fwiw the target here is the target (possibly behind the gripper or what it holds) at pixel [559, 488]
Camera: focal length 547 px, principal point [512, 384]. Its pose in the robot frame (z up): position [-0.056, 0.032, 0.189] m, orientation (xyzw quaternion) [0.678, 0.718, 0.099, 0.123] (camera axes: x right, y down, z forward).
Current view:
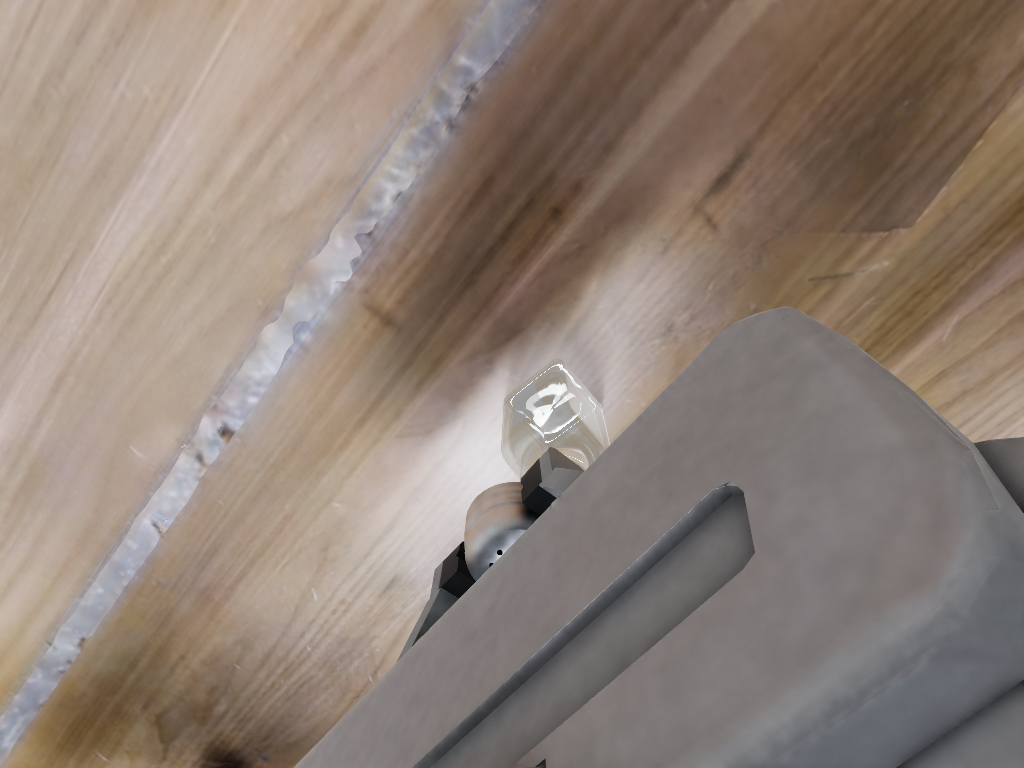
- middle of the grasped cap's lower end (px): [513, 523]
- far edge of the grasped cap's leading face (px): [514, 562]
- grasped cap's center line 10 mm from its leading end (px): [514, 541]
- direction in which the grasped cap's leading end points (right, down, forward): [-0.02, -0.36, 0.93]
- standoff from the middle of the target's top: 23.1 mm
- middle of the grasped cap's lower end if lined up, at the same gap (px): [562, 522]
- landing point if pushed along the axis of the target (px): [516, 489]
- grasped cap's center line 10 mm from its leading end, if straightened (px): [512, 540]
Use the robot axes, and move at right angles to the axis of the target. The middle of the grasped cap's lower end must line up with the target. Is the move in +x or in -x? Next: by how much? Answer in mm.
-x, 1.7 mm
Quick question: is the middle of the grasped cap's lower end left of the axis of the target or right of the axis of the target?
left
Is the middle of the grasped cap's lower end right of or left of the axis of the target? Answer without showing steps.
left
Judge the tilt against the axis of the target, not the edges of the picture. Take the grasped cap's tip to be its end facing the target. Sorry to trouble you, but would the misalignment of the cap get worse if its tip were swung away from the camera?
No
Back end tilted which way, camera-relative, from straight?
Away from the camera.
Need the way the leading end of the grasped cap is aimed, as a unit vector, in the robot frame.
[-0.05, -0.06, -1.00]
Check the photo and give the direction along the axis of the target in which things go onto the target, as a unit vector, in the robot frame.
[0.00, 0.00, -1.00]
